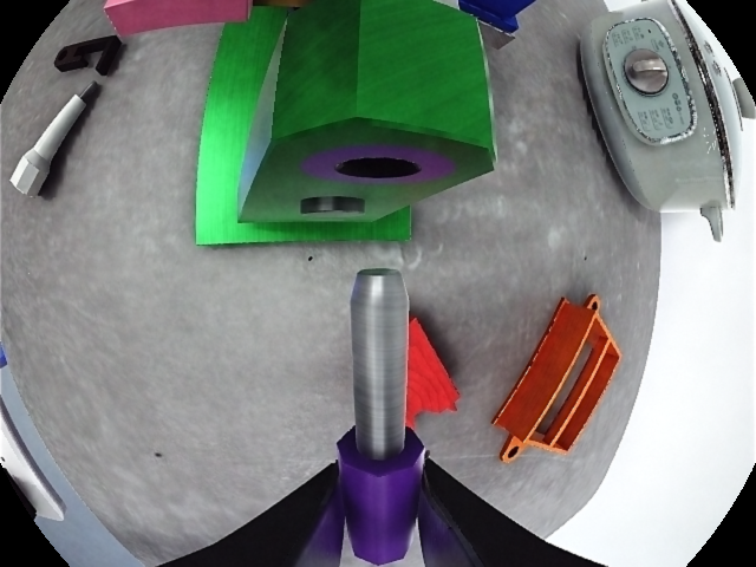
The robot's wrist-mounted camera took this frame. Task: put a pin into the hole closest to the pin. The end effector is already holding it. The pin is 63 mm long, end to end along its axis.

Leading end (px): (379, 270)
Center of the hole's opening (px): (377, 168)
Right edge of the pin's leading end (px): (404, 270)
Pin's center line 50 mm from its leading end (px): (380, 513)
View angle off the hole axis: 77 deg
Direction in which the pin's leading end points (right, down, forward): [-0.01, -0.99, -0.16]
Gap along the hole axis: 13 mm
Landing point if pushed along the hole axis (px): (378, 175)

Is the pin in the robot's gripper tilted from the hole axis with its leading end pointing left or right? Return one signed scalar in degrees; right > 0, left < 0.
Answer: 0

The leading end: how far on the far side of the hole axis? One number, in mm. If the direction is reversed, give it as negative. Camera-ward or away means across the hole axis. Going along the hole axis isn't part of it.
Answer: 5
